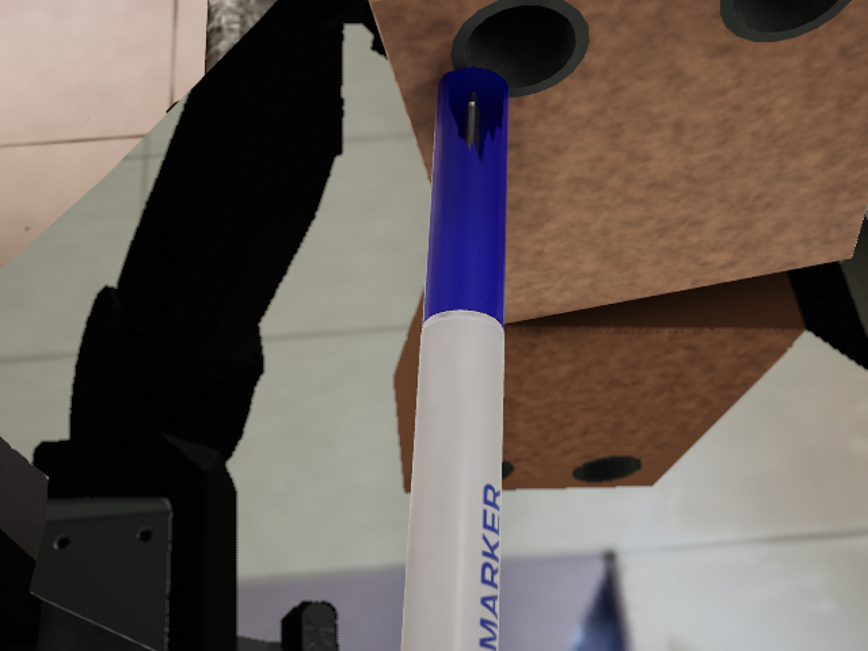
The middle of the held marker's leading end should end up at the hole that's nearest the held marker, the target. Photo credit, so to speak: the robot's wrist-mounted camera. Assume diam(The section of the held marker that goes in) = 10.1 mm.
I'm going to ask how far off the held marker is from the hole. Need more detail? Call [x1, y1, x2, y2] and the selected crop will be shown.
[250, 0, 620, 370]
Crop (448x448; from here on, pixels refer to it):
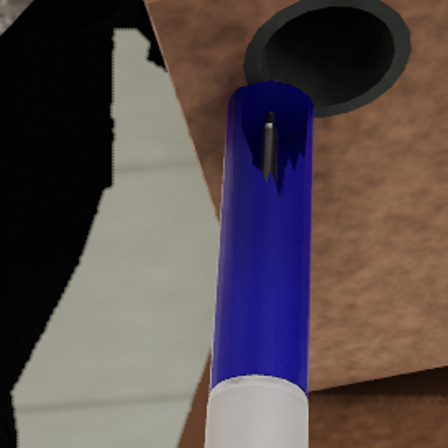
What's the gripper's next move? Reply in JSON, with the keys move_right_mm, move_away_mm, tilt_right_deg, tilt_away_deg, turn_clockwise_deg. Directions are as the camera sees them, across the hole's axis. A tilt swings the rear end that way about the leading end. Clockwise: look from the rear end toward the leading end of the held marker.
{"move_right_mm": 7.4, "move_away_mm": -5.1, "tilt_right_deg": 9, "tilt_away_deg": 0, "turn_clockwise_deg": 0}
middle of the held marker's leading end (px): (270, 108)
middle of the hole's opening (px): (327, 59)
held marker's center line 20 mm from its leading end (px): (264, 250)
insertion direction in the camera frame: [-0.10, -0.86, 0.50]
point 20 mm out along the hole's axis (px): (355, 197)
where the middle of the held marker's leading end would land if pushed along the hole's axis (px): (269, 103)
